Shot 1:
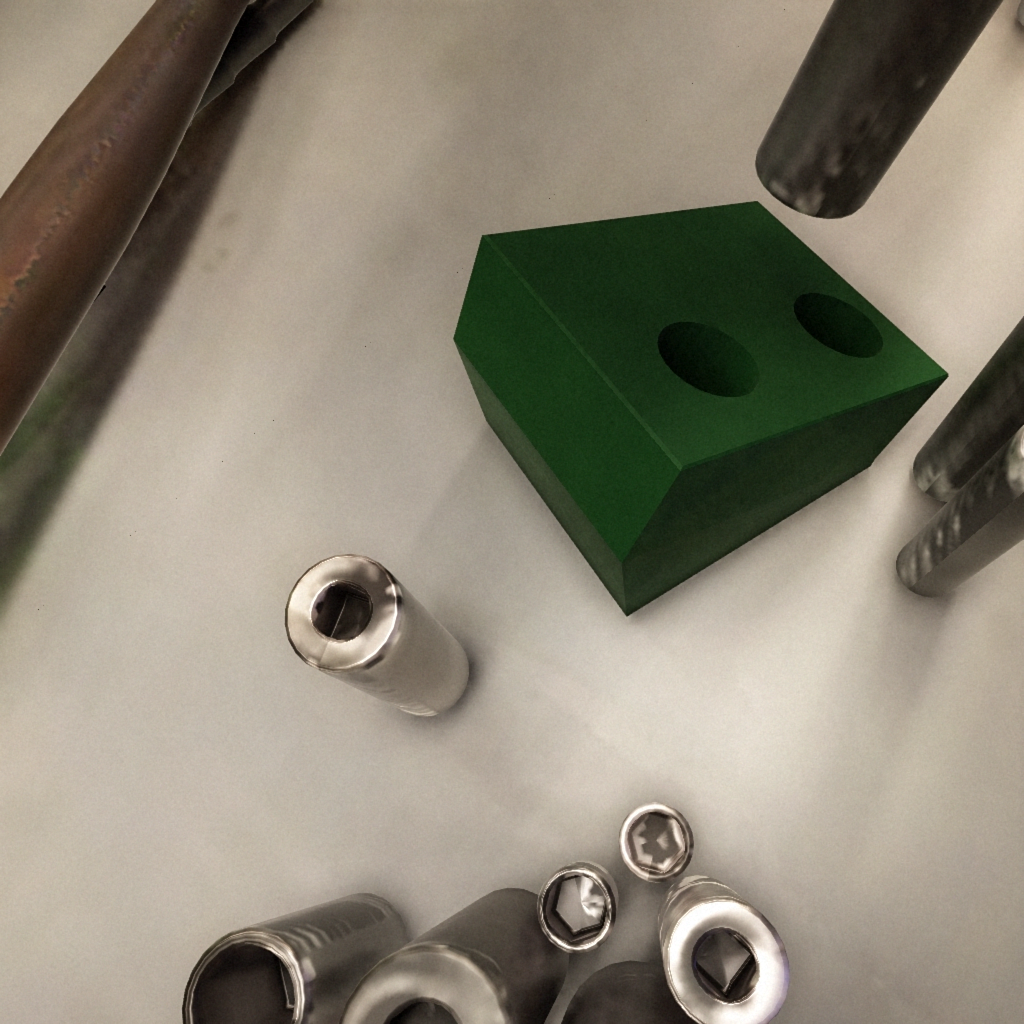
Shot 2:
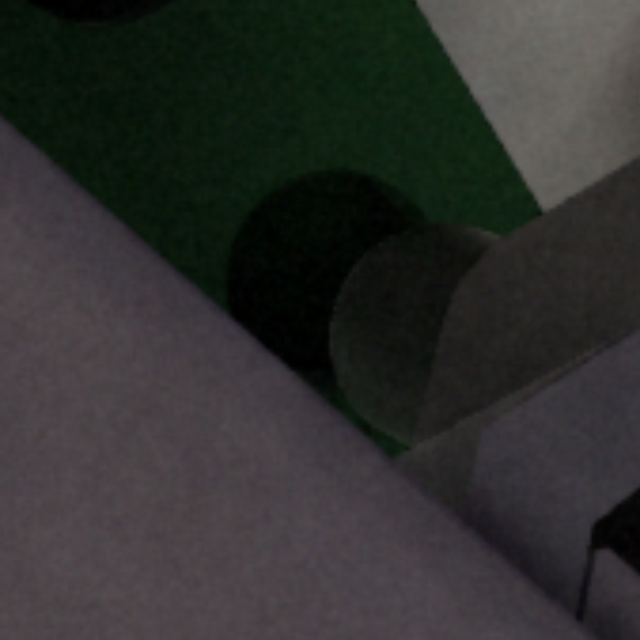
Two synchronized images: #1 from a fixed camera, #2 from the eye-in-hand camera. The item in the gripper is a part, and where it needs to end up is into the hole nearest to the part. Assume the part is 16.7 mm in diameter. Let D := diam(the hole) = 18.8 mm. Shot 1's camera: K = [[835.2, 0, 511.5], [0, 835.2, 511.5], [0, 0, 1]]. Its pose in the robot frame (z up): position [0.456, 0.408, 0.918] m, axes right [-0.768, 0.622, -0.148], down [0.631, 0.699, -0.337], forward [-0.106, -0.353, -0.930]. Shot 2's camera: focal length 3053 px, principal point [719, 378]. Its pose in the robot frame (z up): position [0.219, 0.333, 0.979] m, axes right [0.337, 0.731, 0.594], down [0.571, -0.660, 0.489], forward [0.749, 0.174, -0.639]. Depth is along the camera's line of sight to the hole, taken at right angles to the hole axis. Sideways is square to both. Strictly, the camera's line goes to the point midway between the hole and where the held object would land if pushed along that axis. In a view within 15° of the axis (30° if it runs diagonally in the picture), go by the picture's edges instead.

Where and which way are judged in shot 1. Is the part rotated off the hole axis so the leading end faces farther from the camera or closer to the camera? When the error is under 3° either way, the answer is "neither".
farther

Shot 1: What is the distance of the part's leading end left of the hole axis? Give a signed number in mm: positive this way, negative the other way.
0.6

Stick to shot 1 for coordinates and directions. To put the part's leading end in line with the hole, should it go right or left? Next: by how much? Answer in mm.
0.6 mm right
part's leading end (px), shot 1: [808, 180]
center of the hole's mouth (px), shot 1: [708, 358]
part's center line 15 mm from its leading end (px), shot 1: [866, 82]
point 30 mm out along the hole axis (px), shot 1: [800, 202]
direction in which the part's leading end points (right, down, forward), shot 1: [-0.18, 0.49, 0.85]
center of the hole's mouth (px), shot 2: [336, 279]
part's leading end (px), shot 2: [430, 330]
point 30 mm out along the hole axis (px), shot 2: [423, 318]
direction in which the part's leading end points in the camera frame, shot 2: [-0.49, -0.20, 0.85]
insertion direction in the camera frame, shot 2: [-0.34, -0.13, 0.93]
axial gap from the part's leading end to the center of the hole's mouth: 33.2 mm
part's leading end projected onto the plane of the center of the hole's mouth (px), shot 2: [332, 285]
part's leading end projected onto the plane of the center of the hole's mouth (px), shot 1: [705, 356]
